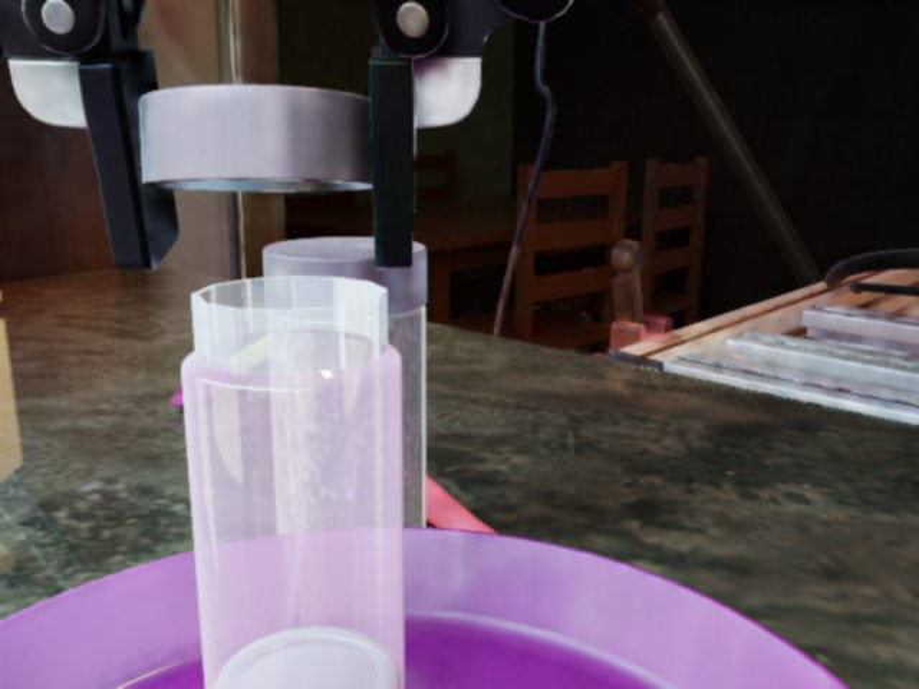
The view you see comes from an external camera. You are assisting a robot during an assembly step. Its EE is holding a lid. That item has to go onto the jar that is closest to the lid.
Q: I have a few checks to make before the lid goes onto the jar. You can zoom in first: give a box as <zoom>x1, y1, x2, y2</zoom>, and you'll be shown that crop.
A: <zoom>0, 0, 480, 480</zoom>
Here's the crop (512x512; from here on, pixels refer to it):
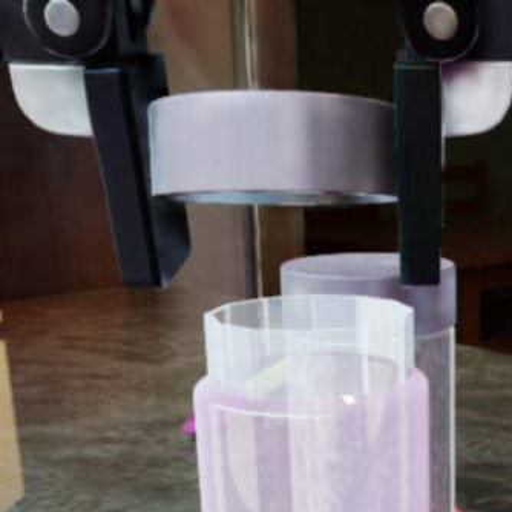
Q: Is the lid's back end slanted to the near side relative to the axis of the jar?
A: no
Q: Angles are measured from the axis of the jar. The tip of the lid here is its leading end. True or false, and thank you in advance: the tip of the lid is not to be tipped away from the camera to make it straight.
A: False
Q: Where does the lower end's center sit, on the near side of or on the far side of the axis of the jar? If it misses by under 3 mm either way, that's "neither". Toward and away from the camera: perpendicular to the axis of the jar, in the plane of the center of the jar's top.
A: neither
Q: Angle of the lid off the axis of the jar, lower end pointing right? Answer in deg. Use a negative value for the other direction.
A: -1
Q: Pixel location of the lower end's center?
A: [283, 199]
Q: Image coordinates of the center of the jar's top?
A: [310, 311]
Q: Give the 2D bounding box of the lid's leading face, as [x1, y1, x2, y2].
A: [153, 191, 407, 204]
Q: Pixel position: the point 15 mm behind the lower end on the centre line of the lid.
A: [280, 110]
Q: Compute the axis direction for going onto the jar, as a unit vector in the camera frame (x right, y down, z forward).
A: [-0.01, 0.97, 0.24]
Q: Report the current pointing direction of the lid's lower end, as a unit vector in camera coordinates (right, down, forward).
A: [0.00, 0.99, 0.13]
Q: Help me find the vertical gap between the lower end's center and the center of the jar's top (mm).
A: 20.0 mm
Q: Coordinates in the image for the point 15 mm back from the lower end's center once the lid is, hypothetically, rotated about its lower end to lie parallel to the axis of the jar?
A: [279, 109]
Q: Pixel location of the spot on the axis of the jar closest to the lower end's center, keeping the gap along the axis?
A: [306, 198]
